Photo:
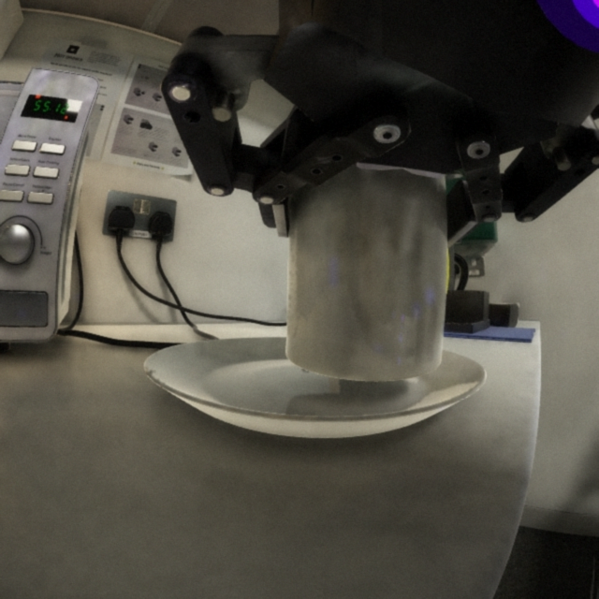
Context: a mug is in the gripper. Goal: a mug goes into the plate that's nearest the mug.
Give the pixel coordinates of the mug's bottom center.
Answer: (363, 355)

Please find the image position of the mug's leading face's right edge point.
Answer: (437, 356)

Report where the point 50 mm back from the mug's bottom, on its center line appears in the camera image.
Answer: (367, 259)

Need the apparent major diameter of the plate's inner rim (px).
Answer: 331 px

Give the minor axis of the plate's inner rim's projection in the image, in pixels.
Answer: 77 px

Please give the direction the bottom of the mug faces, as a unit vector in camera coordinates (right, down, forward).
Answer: [-0.02, 1.00, 0.08]

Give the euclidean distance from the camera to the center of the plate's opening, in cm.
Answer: 17.3 cm

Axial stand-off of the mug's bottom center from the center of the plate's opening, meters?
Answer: 0.0039 m

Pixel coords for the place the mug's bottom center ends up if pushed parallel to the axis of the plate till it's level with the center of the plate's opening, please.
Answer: (363, 362)

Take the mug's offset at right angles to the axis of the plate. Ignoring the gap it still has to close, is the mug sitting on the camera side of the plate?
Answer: Yes

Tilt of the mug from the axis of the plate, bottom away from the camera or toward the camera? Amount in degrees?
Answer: Away, 5°

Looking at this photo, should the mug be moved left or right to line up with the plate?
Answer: It should be moved left.
